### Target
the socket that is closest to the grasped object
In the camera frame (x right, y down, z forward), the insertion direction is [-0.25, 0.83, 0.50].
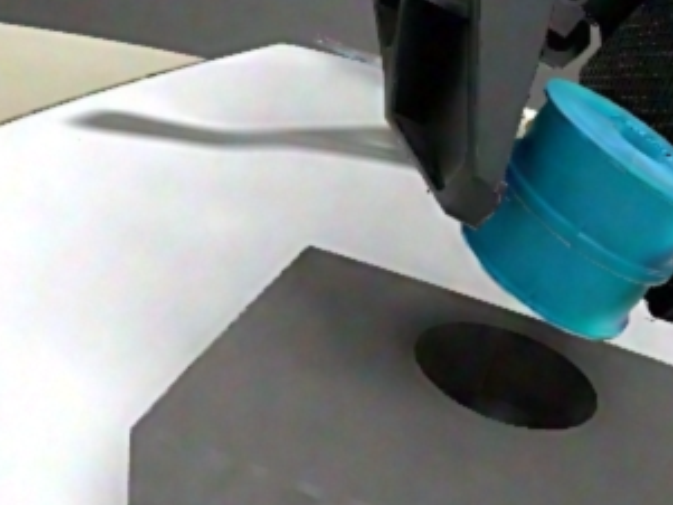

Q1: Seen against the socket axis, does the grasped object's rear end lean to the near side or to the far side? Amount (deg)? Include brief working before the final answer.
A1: If it were straight, the grasped object would be seen about 71° from end-on
It's seen about 66° from end-on
Its rear end leans 71 - 66 = 5° to the near side, so its leading end points to the far side
So: 5 degrees to the near side
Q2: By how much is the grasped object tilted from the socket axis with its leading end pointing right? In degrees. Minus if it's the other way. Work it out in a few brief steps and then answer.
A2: Leading end at (545, 267)
10 mm back along its center line: (601, 193)
If it were straight, that would be at (577, 177)
The difference has a component of 27.8 px right
At about 10.24 px/mm, that's 27.8 / 10.24 = 2.7 mm
Its rear end leans asin(2.7 / 10) = 16° that way, so its leading end points left
So: -16
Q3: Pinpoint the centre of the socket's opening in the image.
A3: (507, 371)
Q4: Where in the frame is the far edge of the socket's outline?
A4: (521, 333)
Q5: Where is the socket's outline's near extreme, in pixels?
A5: (489, 418)
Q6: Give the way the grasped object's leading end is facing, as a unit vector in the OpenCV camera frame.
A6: [-0.47, 0.66, 0.59]
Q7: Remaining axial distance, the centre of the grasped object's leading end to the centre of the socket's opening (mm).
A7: 12.8 mm
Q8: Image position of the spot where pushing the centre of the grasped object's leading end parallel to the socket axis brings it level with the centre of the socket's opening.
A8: (507, 371)
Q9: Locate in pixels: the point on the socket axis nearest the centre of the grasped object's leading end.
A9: (545, 267)
